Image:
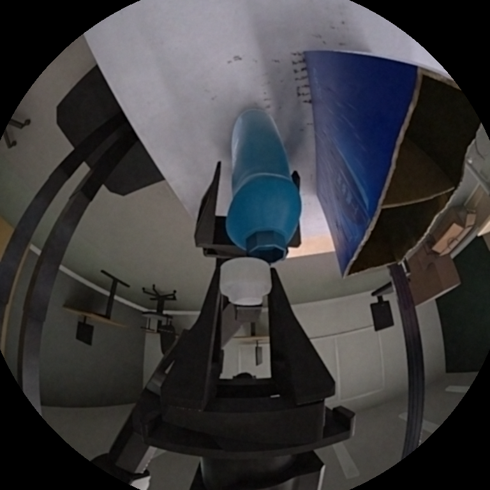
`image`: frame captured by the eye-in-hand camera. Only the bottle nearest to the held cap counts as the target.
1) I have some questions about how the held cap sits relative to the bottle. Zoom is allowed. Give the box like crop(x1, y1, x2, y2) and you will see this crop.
crop(170, 200, 310, 340)
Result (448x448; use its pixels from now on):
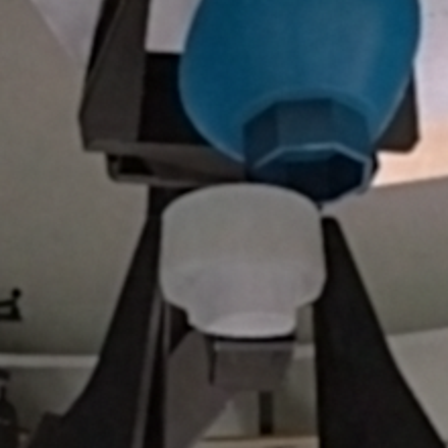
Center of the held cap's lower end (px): (241, 224)
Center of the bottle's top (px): (308, 178)
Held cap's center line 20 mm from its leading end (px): (242, 319)
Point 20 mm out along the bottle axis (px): (316, 274)
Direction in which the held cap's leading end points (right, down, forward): [-0.01, -0.83, 0.56]
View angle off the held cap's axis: 64°
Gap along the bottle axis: 6.3 mm
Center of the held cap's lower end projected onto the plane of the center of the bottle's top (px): (240, 196)
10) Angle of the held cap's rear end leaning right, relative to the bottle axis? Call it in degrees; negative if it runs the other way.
0
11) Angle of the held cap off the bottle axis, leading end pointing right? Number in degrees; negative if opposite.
0
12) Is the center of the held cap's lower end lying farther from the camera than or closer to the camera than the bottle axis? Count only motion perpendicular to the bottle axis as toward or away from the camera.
Farther
